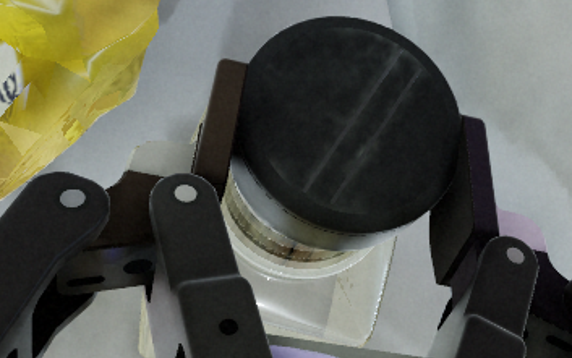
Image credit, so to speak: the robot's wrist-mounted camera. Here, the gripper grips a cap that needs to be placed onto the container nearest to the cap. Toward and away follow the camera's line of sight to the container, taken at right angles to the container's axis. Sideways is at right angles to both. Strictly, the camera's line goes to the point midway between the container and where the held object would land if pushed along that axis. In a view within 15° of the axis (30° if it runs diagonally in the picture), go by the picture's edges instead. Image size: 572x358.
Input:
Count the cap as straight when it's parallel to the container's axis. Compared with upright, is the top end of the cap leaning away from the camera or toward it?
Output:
toward
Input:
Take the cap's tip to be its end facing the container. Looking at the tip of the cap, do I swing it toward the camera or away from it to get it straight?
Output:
Toward
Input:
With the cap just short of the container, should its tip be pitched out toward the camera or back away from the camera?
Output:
Out toward the camera
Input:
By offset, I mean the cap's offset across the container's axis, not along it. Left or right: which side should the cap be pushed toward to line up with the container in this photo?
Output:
left
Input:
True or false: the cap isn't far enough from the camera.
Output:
True
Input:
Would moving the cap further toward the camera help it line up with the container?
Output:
No
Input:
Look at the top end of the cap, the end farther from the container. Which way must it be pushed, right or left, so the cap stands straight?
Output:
Left
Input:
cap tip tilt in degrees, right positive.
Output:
-2
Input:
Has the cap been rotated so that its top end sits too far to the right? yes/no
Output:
yes
